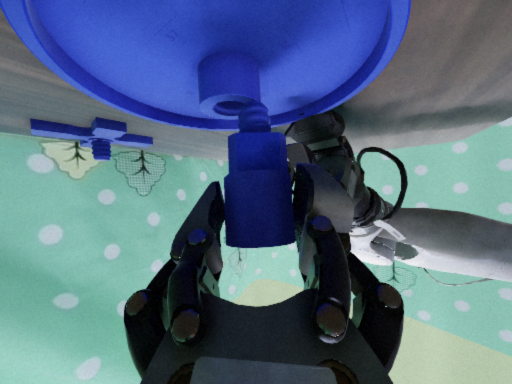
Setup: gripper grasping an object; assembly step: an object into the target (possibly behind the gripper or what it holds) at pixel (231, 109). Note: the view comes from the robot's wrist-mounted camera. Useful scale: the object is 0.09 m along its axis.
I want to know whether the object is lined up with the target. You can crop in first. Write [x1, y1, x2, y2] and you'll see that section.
[180, 20, 370, 210]
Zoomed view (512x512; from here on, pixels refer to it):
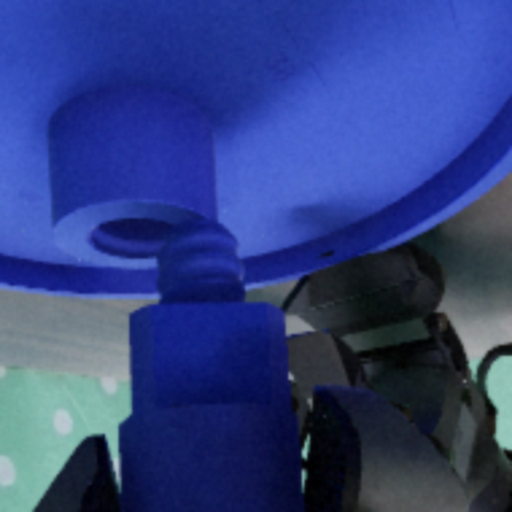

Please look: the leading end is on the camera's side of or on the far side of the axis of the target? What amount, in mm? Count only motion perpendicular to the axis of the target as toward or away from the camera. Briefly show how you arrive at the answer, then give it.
Leading end at x=198, y=237, target at x=138, y=240
Gap along the axis ≈ 2.1 mm
Pushed straight in, it lands at x=197, y=228
Its miss has a component of 10.6 px towards the camera
Scale that way ≈ 1.6 px/mm
Offset = 10.6 / 1.6 = 6.6 mm
Final answer: Camera's side, 6.6 mm

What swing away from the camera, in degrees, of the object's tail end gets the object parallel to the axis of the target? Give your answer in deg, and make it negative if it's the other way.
9

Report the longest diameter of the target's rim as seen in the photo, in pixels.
97 px

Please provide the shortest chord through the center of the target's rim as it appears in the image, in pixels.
39 px

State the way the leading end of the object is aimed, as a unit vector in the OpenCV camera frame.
[-0.05, -0.99, 0.13]

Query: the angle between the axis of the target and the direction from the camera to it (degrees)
68°
